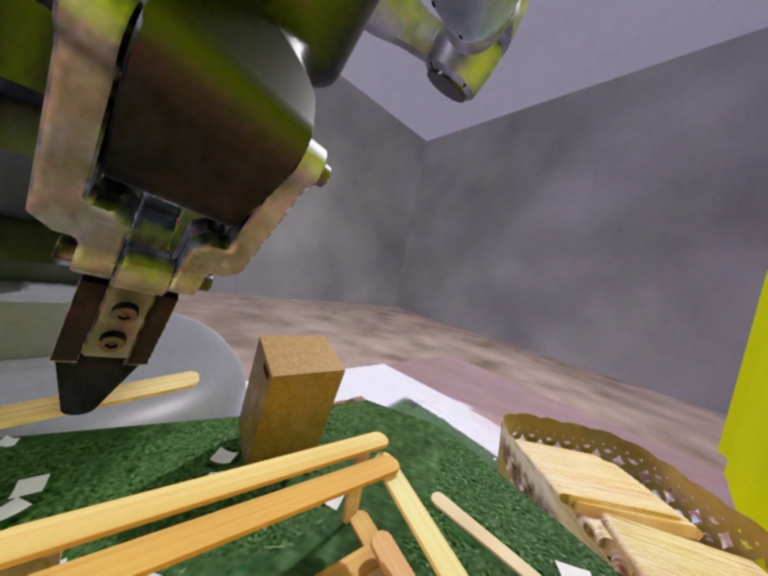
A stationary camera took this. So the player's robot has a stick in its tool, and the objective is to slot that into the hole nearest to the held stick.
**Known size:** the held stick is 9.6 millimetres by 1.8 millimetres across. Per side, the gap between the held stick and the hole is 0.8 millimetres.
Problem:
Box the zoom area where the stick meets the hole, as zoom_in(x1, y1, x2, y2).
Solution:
zoom_in(70, 250, 300, 480)
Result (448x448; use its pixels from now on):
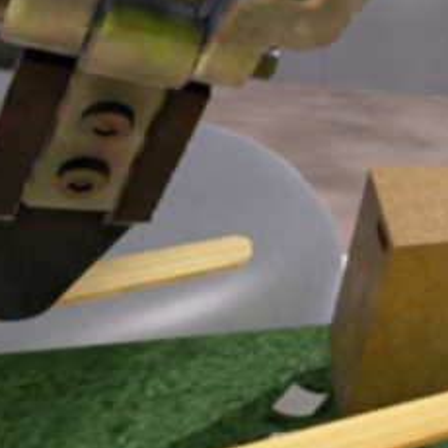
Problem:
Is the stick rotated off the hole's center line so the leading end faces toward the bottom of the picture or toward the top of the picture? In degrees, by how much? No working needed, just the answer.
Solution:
8 degrees up
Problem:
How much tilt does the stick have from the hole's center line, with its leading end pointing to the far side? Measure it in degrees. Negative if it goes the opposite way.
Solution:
-8
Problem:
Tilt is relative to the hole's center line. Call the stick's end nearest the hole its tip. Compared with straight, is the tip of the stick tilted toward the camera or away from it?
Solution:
The tip is tilted 8° toward the camera.
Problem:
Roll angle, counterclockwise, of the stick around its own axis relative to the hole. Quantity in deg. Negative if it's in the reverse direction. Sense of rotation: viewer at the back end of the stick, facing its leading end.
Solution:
2
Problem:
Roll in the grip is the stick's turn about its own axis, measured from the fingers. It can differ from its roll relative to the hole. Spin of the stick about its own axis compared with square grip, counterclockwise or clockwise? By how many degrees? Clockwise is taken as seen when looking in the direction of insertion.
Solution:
9 degrees counterclockwise
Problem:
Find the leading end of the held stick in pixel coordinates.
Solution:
[251, 249]
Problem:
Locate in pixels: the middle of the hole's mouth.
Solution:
[381, 234]
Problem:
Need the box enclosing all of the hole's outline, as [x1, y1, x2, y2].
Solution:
[375, 215, 387, 255]
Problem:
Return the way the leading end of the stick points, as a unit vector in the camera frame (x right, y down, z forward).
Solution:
[0.84, -0.05, 0.54]
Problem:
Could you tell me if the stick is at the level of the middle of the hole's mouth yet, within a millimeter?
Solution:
No
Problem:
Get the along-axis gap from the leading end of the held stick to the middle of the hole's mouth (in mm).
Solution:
26.6
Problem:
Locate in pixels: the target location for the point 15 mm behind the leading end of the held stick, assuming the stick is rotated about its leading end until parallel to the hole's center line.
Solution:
[161, 256]
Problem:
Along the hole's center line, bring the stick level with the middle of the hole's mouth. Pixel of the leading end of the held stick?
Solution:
[379, 238]
